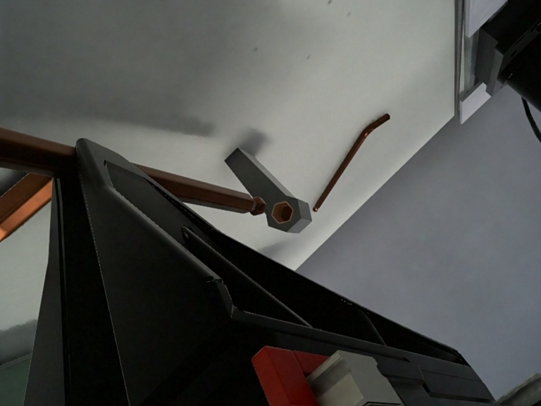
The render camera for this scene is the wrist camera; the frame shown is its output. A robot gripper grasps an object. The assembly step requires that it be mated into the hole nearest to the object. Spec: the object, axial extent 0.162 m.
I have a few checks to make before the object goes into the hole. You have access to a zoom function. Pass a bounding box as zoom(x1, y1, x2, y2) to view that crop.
zoom(210, 160, 310, 260)
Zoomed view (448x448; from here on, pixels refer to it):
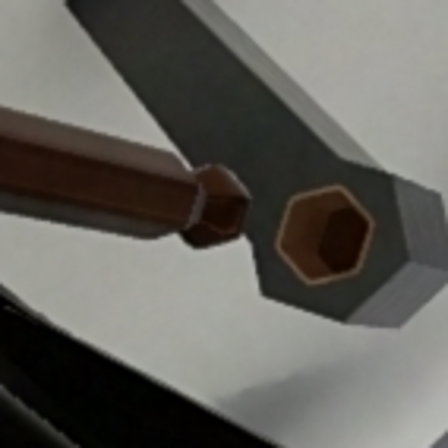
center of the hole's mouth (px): [324, 234]
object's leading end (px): [228, 212]
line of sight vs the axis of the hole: 15°
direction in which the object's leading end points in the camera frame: [0.48, 0.13, 0.87]
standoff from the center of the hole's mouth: 25 mm
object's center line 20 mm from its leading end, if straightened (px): [161, 195]
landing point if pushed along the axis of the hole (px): [296, 229]
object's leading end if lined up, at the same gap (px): [259, 218]
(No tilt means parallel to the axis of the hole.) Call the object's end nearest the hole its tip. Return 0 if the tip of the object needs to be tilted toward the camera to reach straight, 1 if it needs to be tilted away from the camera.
1
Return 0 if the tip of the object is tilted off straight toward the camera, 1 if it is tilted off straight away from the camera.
0
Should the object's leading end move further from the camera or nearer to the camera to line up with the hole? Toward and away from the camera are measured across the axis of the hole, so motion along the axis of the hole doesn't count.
nearer
